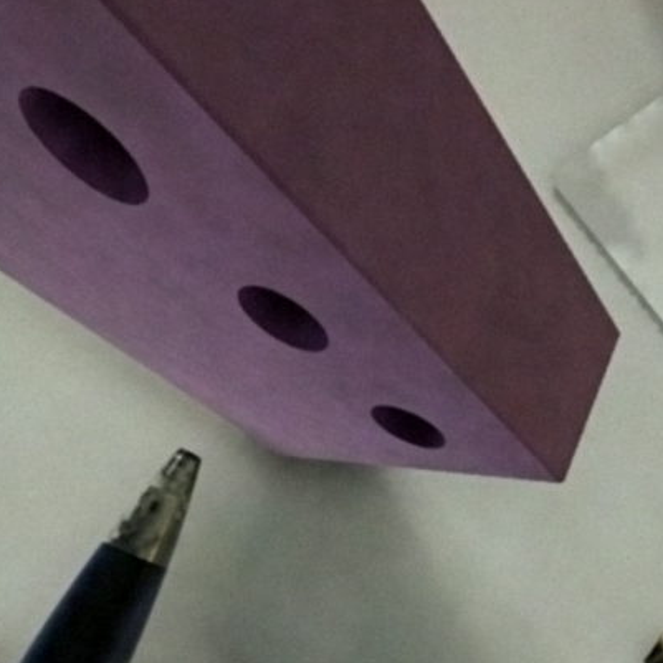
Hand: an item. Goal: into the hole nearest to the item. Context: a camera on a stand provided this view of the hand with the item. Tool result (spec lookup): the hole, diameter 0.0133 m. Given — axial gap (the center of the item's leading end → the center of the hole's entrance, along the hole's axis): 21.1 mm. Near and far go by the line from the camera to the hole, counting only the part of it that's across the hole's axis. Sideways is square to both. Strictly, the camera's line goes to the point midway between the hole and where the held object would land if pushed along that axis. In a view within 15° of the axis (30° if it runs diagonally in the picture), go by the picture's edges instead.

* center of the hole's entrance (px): (283,320)
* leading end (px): (190,454)
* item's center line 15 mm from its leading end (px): (133,559)
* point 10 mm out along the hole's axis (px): (248,383)
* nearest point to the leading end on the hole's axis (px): (207,457)
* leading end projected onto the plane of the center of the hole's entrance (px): (263,323)
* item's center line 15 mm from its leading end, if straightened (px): (131,558)

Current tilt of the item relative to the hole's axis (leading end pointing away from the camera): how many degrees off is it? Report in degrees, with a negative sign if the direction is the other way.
1

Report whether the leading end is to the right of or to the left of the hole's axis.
left

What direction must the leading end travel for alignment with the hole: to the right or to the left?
right

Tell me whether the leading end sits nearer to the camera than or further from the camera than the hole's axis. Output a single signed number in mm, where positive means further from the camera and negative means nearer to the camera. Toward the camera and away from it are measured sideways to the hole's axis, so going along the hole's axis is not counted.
4.3

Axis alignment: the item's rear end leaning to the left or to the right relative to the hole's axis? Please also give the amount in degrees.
1° right
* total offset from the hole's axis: 4.7 mm
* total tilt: 1°
